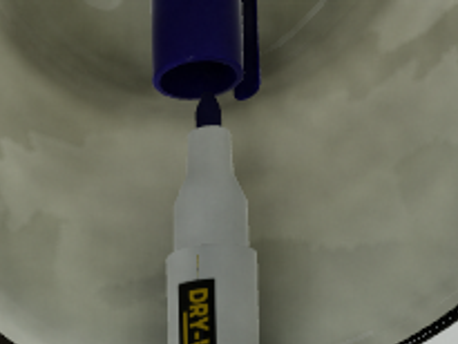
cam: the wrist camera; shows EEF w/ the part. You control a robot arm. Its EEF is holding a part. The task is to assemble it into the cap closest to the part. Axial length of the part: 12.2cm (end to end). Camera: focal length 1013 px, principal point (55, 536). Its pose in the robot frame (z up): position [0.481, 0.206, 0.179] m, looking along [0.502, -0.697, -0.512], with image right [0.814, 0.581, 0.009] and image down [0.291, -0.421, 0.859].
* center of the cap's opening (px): (197, 79)
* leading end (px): (207, 91)
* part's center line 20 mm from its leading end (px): (210, 207)
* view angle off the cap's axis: 64.5 deg
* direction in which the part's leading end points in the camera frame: [-0.02, -1.00, 0.03]

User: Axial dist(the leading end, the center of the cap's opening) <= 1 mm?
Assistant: no
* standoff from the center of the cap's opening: 0.3 cm
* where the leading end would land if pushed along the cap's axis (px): (207, 72)

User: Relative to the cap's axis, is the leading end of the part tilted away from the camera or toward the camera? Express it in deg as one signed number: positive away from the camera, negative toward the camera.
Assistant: 0.1

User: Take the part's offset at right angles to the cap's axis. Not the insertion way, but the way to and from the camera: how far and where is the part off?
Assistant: 2 mm too close to the camera

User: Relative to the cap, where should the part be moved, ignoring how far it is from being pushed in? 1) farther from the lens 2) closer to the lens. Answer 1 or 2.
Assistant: 1

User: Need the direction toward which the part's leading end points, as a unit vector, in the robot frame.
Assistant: [-0.29, 0.39, -0.87]

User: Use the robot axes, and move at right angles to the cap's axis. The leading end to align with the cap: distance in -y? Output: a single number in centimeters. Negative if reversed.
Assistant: 0.3

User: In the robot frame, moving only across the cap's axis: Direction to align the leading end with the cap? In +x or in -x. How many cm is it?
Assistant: 0.0 cm

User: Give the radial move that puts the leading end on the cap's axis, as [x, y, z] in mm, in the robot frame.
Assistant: [0.3, -2.5, -1.2]
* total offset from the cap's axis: 0.3 cm
